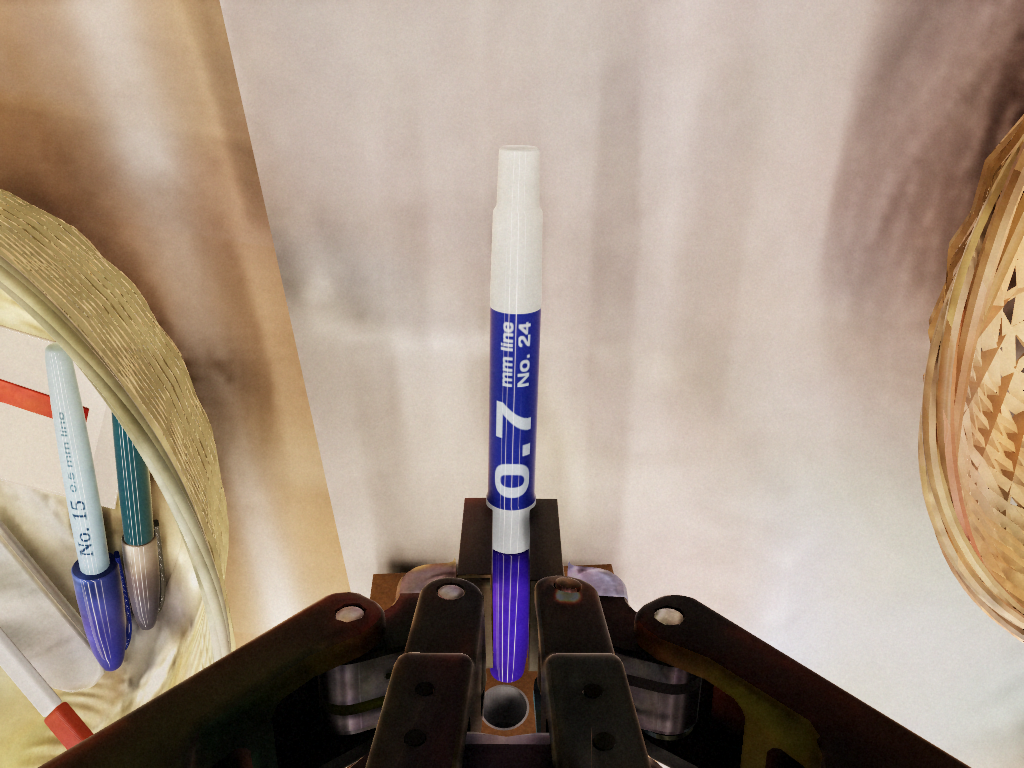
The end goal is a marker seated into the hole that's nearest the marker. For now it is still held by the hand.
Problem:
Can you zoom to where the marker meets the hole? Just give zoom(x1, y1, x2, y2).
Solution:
zoom(400, 500, 660, 760)
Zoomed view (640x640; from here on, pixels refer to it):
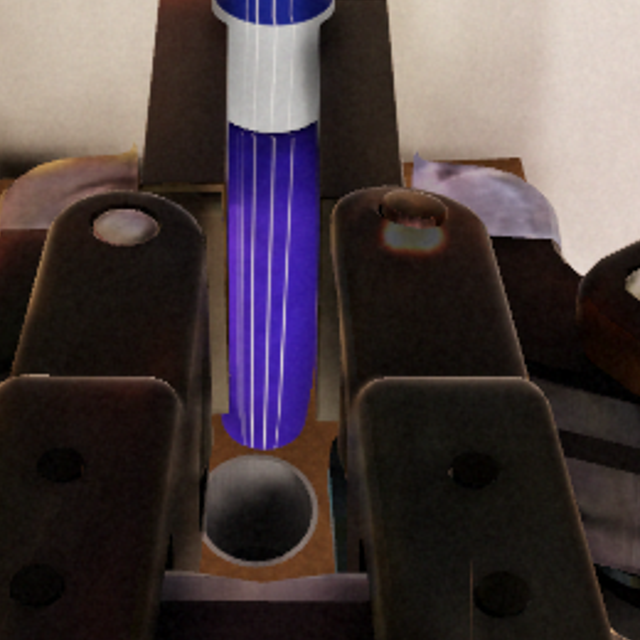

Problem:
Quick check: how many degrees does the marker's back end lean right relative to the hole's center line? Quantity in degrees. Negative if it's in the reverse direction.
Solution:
1

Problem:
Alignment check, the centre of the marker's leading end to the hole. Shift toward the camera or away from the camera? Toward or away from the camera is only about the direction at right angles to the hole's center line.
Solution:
toward

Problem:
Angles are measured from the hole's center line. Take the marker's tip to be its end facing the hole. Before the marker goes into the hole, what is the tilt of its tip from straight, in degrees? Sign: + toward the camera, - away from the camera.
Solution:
+6°

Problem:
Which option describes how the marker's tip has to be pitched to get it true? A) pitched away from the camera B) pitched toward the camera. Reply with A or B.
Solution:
A

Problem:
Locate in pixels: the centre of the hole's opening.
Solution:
(255, 509)

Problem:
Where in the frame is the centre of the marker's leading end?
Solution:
(263, 415)

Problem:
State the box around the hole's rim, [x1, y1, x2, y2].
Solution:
[199, 459, 312, 561]

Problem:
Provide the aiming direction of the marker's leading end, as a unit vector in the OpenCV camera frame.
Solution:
[-0.02, 0.91, 0.42]

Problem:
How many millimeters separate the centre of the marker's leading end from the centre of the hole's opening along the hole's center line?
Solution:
15 mm

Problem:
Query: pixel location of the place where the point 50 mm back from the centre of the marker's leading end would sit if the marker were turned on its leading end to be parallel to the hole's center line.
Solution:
(267, 76)

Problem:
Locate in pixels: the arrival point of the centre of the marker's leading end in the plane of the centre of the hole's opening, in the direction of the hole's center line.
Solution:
(262, 502)

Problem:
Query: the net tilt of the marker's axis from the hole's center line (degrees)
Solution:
6 degrees
